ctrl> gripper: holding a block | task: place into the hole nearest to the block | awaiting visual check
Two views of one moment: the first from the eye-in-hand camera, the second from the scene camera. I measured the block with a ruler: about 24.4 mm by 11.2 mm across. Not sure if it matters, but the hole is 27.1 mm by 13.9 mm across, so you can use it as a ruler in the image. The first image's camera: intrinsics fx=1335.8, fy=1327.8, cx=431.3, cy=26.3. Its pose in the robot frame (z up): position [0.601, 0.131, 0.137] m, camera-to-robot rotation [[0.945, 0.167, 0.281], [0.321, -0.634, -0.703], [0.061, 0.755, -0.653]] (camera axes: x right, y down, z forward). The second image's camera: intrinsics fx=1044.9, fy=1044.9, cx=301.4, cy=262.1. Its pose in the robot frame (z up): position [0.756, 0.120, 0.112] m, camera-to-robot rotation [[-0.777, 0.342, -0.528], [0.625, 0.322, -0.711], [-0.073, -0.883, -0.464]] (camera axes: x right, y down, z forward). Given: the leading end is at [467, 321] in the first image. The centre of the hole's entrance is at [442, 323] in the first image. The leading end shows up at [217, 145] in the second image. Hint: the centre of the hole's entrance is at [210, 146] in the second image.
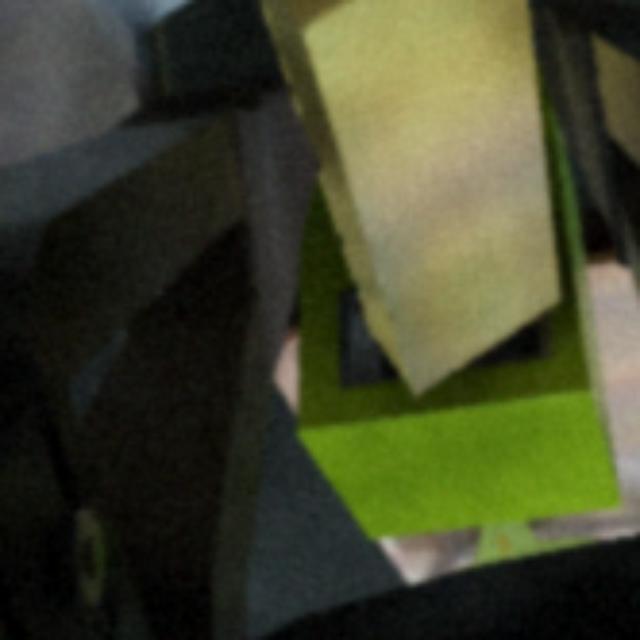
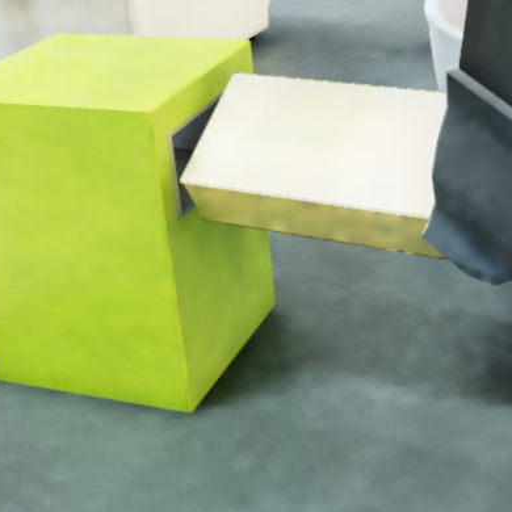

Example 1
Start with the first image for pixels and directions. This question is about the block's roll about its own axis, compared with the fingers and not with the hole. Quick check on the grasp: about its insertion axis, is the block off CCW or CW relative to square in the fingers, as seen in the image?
CCW

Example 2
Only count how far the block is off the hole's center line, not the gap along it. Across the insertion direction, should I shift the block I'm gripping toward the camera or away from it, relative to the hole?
I should shift it away from the camera.

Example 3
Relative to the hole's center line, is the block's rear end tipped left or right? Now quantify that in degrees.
Right, 5°

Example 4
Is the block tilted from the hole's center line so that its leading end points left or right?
Left

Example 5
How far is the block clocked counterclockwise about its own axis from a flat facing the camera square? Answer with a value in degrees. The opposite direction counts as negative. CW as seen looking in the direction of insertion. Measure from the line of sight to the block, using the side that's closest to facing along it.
23

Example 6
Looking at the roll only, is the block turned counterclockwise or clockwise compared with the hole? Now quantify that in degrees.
Counterclockwise, 30°

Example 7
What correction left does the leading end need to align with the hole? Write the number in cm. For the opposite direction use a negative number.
0.3

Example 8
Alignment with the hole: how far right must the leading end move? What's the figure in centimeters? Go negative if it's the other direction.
-0.3

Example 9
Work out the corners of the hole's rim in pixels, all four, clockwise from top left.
[349, 294], [531, 267], [541, 355], [350, 382]

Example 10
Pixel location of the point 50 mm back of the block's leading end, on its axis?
[419, 101]

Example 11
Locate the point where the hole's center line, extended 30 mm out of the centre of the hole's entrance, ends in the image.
[395, 213]

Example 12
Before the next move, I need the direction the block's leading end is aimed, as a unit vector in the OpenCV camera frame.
[0.13, 0.66, 0.74]

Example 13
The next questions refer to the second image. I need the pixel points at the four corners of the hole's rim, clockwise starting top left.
[171, 136], [237, 85], [244, 154], [181, 212]

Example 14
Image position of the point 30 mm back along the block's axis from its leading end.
[378, 165]

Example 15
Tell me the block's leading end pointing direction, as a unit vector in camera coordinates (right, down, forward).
[-0.90, -0.16, 0.40]

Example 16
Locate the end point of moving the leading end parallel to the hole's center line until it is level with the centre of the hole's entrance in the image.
[199, 144]

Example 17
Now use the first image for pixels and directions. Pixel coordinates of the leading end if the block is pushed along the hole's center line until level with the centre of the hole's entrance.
[471, 332]

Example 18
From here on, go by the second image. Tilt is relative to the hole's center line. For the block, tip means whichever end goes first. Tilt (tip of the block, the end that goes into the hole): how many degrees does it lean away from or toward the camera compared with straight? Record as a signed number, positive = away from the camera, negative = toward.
4°
